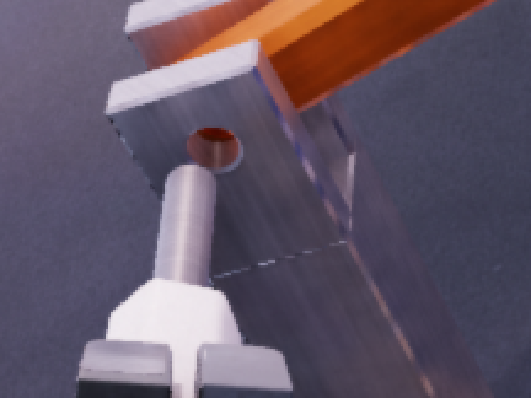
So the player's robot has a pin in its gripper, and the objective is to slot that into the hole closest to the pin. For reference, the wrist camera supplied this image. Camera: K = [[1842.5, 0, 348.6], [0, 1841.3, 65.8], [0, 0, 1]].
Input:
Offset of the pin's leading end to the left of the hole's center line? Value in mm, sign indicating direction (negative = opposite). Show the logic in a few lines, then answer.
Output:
Leading end at [191, 181], hole at [212, 149]
Gap along the axis ≈ 6.4 mm
Pushed straight in, it lands at [197, 146]
Its miss has a component of 15.3 px left
Scale that way ≈ 8.24 px/mm
Offset = 15.3 / 8.24 = 1.9 mm
=> 1.9

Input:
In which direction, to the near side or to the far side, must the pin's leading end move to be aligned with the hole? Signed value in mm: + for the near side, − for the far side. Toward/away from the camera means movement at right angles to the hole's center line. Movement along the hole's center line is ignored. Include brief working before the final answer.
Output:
Leading end at [191, 181], hole at [212, 149]
Gap along the axis ≈ 6.4 mm
Pushed straight in, it lands at [197, 146]
Its miss has a component of 0.4 px to the near side
Scale that way ≈ 6.24 px/mm
Offset = 0.4 / 6.24 = 0.1 mm
=> -0.1

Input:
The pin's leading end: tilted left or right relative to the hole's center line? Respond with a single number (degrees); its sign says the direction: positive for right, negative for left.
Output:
-2

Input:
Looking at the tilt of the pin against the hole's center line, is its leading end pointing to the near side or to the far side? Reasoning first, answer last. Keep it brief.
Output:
If it were straight, the pin would be seen about 42° from end-on
It's seen about 33° from end-on
Its rear end leans 42 - 33 = 9° to the near side, so its leading end points to the far side
=> Far side
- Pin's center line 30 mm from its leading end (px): [174, 338]
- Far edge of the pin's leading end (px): [188, 202]
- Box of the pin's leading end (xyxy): [166, 160, 216, 202]
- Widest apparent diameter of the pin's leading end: 51 px
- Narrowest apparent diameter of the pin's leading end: 42 px
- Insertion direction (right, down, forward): [0.05, -0.61, 0.79]
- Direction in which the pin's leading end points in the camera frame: [-0.01, -0.50, 0.87]
